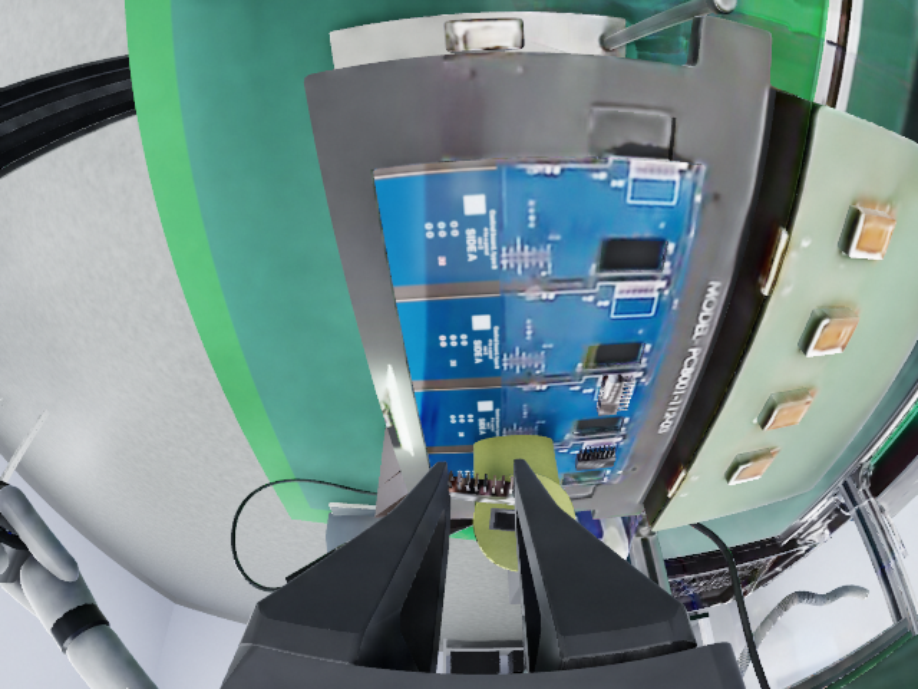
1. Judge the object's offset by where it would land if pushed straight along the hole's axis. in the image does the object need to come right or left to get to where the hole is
right
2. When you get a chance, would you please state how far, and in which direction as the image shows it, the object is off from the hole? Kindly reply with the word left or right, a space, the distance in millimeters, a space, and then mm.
left 15.6 mm
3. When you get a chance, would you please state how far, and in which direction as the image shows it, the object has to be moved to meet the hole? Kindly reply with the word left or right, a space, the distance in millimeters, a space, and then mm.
right 15.6 mm
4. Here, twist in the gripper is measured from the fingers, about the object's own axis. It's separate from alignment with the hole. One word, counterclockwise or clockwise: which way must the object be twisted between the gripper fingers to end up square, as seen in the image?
counterclockwise
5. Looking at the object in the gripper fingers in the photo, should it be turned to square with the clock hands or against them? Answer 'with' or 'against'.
against
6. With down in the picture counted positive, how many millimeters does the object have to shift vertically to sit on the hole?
6.4 mm
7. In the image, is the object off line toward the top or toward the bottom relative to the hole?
Toward the top
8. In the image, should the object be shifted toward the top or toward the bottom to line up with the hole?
Toward the bottom
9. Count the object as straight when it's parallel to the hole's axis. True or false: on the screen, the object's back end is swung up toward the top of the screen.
True
